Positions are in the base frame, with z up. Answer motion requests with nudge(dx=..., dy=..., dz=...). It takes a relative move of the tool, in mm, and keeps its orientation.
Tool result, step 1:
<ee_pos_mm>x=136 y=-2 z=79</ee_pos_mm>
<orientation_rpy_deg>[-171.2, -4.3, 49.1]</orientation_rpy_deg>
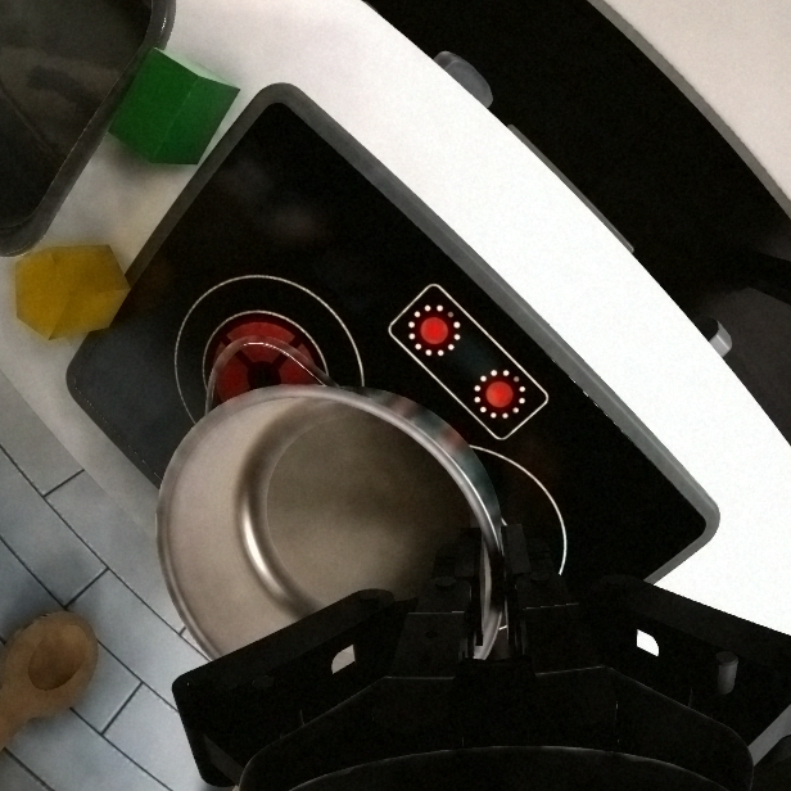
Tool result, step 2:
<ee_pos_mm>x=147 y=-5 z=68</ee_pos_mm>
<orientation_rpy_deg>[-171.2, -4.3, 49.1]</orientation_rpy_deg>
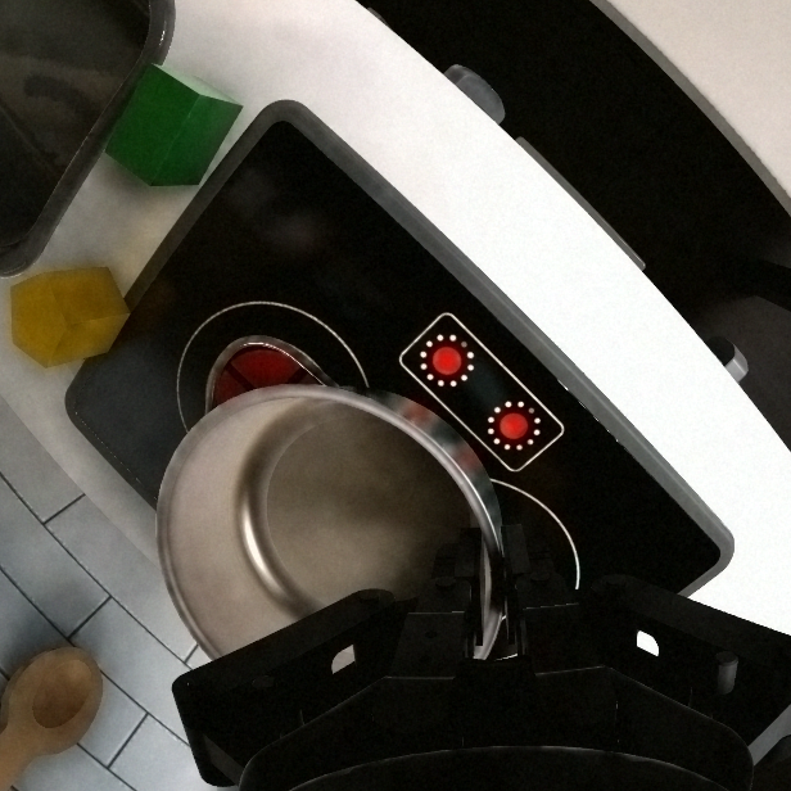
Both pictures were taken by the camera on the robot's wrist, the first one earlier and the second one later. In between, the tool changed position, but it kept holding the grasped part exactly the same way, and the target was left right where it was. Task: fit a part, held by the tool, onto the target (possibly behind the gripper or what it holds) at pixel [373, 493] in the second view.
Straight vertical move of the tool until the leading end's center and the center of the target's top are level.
nudge(dx=0, dy=0, dz=-21)

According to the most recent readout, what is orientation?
[-171.2, -4.3, 49.1]

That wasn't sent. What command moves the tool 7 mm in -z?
nudge(dx=0, dy=0, dz=-7)
